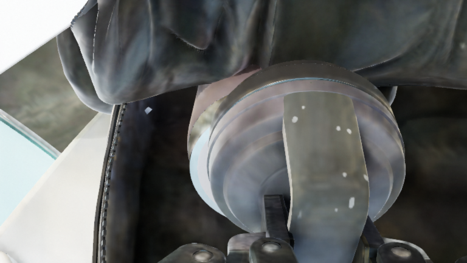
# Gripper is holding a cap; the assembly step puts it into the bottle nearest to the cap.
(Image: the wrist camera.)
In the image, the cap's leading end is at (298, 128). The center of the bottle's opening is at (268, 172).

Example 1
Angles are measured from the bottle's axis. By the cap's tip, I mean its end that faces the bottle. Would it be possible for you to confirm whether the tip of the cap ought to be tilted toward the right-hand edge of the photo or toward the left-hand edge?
It ought to be tilted toward the right-hand edge.
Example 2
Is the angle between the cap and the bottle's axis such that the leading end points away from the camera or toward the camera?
toward
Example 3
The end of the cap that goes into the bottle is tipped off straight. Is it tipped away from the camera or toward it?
toward
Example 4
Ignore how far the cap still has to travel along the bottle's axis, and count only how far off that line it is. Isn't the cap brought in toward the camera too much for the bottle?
Yes
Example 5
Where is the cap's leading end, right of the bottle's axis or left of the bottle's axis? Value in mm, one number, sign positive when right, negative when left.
14.9
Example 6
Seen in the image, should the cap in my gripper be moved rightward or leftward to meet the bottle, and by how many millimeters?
Leftward, 14.9 mm
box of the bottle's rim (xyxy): [197, 113, 340, 221]
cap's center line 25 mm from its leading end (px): (304, 170)
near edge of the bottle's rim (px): (264, 113)
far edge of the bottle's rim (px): (271, 222)
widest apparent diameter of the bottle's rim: 144 px
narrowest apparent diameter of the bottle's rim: 108 px
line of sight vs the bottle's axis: 42°
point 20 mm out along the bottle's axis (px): (268, 202)
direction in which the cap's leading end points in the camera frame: [0.02, -0.65, 0.76]
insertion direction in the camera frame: [0.06, -0.60, 0.80]
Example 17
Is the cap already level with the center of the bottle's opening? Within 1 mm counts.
no
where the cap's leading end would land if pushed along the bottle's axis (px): (297, 118)
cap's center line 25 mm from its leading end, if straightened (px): (302, 166)
